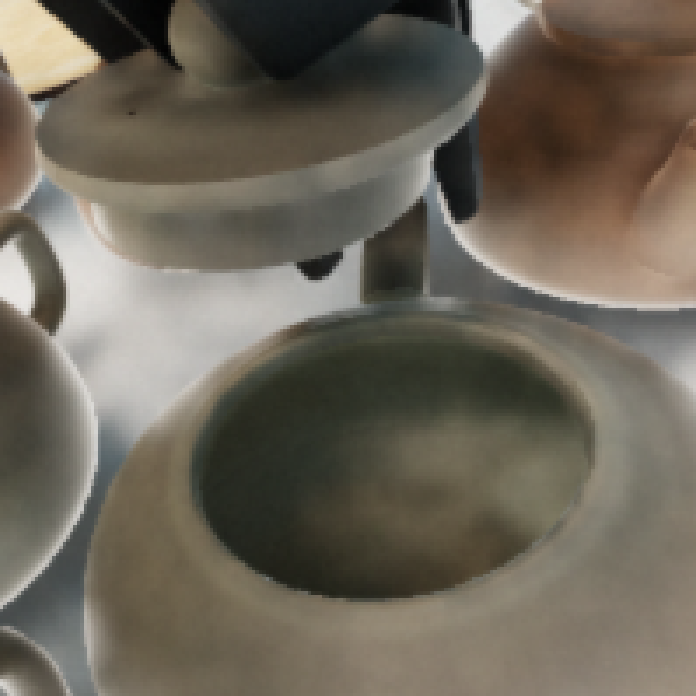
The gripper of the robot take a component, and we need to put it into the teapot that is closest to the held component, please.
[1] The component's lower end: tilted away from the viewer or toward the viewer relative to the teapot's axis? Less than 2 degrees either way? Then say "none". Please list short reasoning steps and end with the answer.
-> Lower end at [255, 186]
10 mm back along its center line: [247, 90]
If it were straight, that would be at [235, 94]
The difference has a component of 1.8 px away from the viewer
At about 3.89 px/mm, that's 1.8 / 3.89 = 0.5 mm
Its top leans asin(0.5 / 10) = 3° that way, so its lower end points toward the viewer
Final answer: toward
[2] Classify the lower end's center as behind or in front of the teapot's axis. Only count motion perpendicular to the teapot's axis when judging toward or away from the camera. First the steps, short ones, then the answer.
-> Lower end at [255, 186], teapot at [372, 437]
Gap along the axis ≈ 19.7 mm
Pushed straight in, it lands at [287, 327]
Its miss has a component of 124.1 px away from the viewer
Scale that way ≈ 5.62 px/mm
Offset = 124.1 / 5.62 = 22.1 mm
Final answer: behind
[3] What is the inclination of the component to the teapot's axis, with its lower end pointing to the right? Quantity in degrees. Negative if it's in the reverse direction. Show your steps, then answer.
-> Lower end at [255, 186]
10 mm back along its center line: [247, 90]
If it were straight, that would be at [235, 94]
The difference has a component of 12.7 px to the right
At about 10.21 px/mm, that's 12.7 / 10.21 = 1.2 mm
Its top leans asin(1.2 / 10) = 7° that way, so its lower end points to the left
Final answer: -7
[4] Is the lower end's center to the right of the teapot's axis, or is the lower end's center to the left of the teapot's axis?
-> left
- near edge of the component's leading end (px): [266, 271]
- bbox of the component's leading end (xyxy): [96, 120, 428, 274]
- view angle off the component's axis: 66 degrees
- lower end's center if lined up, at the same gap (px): [351, 284]
